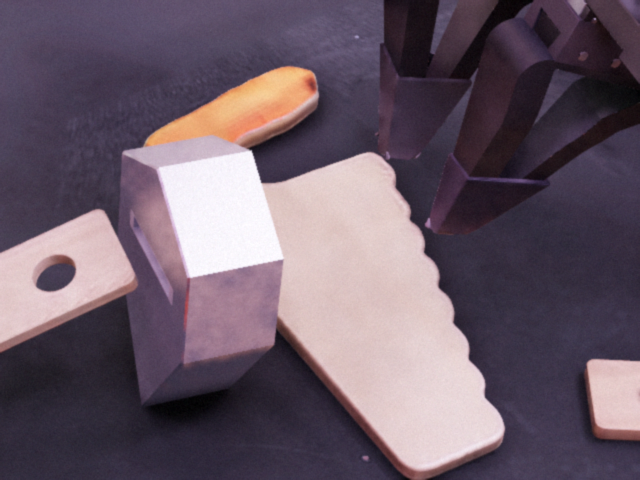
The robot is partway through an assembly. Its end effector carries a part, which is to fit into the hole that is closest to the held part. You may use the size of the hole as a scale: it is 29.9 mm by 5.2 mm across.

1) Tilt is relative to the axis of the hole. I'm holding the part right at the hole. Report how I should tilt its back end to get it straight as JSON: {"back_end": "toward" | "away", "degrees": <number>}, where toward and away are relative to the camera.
{"back_end": "toward", "degrees": 14}
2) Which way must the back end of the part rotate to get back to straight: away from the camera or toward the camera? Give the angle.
Toward the camera, 14°
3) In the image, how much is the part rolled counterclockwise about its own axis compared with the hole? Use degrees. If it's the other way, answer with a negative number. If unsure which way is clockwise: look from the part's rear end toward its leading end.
-5
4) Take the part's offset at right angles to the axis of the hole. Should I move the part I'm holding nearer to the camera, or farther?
I should move it nearer.
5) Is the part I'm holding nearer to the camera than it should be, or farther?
It's farther than it should be.
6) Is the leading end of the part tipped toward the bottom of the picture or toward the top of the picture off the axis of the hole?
up
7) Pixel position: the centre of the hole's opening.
x=151, y=256
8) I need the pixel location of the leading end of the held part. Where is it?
x=121, y=246
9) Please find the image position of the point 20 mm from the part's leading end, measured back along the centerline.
x=56, y=276
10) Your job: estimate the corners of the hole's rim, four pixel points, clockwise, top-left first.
x=134, y=215, x=169, y=284, x=168, y=298, x=133, y=229
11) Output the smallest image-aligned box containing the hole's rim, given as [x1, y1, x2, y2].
[133, 215, 169, 298]
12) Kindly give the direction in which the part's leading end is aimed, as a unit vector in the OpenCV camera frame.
[0.90, -0.42, 0.10]
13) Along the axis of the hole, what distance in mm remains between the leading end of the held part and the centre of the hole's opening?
6.0 mm
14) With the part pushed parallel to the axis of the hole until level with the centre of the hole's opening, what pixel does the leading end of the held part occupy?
x=142, y=242
